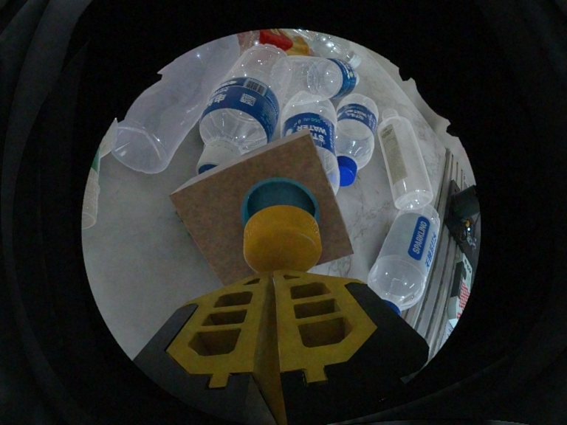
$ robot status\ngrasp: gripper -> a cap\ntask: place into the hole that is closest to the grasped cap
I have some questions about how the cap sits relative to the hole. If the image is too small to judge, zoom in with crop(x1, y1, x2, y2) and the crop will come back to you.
crop(210, 130, 370, 290)
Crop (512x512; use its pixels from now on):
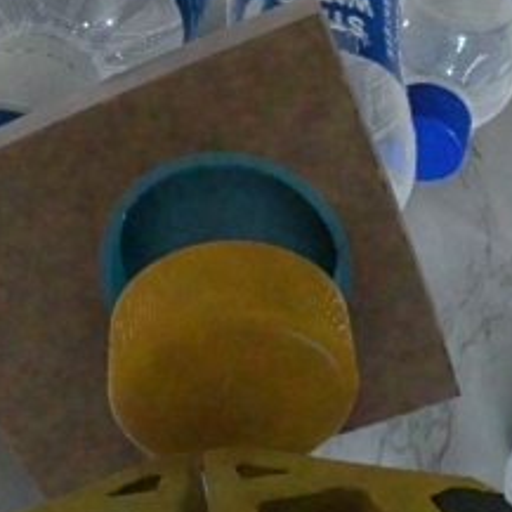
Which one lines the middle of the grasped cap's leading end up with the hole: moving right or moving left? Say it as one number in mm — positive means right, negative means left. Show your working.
Leading end at (229, 334), hole at (223, 275)
Gap along the axis ≈ 13.6 mm
Pushed straight in, it lands at (238, 287)
Its miss has a component of 16.9 px right
Scale that way ≈ 7.08 px/mm
Offset = 16.9 / 7.08 = 2.4 mm
So: -2.4
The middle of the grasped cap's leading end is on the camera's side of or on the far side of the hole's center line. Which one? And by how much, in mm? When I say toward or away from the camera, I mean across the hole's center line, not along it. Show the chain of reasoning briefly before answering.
Leading end at (229, 334), hole at (223, 275)
Gap along the axis ≈ 13.6 mm
Pushed straight in, it lands at (238, 287)
Its miss has a component of 9.8 px away from the camera
Scale that way ≈ 6.37 px/mm
Offset = 9.8 / 6.37 = 1.5 mm
So: 1.5 mm to the far side
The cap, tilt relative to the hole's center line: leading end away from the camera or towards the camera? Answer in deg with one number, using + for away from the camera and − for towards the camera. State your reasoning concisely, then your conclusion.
If it were straight, the cap would be seen about 30° from end-on
It's seen about 44° from end-on
Its back end leans 44 - 30 = 14° away from the camera, so its leading end points towards the camera
So: -14
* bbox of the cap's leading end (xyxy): [110, 240, 348, 412]
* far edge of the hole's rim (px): (204, 371)
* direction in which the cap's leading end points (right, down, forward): [-0.05, -0.63, 0.78]
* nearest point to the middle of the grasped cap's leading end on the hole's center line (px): (213, 320)
